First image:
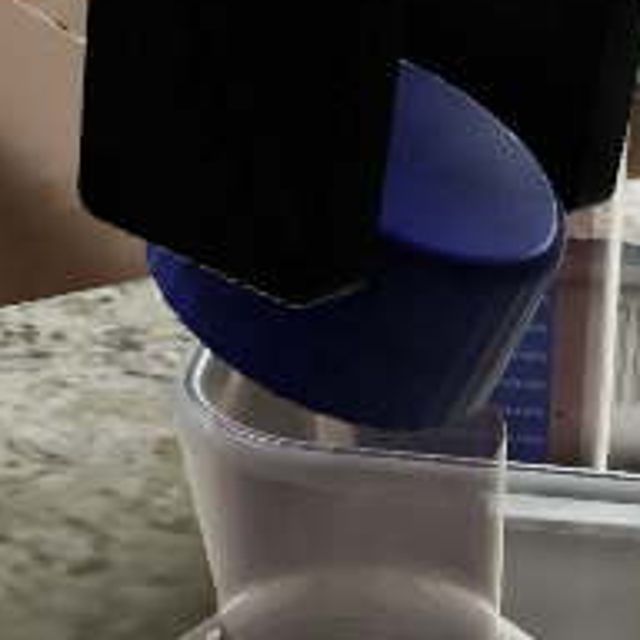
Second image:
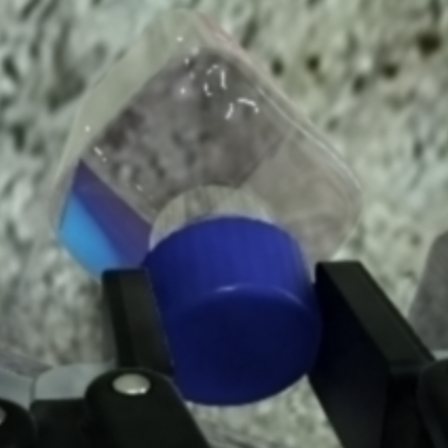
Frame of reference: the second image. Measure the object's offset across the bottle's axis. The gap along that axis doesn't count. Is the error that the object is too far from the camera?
No
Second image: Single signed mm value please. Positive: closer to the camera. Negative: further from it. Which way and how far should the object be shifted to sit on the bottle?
-3
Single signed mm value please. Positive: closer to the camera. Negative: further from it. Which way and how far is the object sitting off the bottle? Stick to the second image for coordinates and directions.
3
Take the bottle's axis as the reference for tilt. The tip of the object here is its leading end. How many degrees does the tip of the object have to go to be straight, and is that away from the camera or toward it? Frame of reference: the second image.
25°, away from the camera
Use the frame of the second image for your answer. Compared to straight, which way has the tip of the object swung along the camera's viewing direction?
Toward the camera
